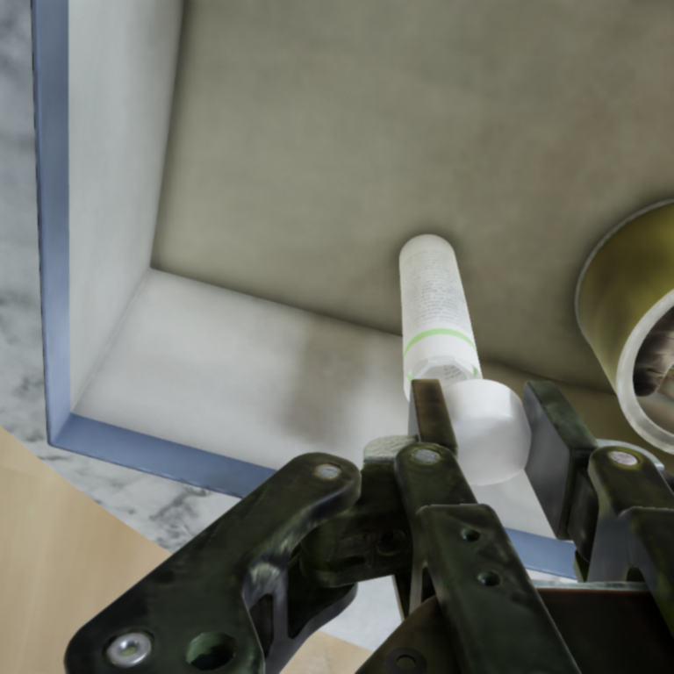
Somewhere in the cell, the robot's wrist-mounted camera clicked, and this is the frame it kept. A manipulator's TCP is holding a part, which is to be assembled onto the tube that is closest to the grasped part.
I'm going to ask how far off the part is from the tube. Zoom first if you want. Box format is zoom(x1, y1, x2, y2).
zoom(350, 230, 600, 480)
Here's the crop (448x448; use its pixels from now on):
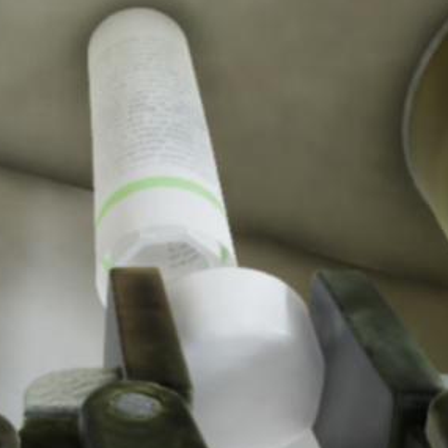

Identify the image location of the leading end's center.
x=225, y=334

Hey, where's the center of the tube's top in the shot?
x=167, y=281

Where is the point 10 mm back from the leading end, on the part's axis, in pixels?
x=234, y=378

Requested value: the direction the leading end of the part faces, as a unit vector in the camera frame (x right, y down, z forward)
[0.05, -0.49, 0.87]

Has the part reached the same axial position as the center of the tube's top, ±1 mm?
No

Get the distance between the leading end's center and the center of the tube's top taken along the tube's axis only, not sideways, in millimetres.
27

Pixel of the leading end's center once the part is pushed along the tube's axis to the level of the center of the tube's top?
x=205, y=235

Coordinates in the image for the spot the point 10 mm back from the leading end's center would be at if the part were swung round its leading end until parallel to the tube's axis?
x=234, y=379

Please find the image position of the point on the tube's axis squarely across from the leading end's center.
x=181, y=383

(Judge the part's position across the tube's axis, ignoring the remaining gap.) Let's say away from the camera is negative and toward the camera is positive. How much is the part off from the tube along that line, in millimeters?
+8 mm

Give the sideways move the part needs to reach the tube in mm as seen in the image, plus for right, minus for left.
-7 mm

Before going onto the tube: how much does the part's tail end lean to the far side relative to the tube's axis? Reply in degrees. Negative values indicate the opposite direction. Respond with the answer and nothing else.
-1
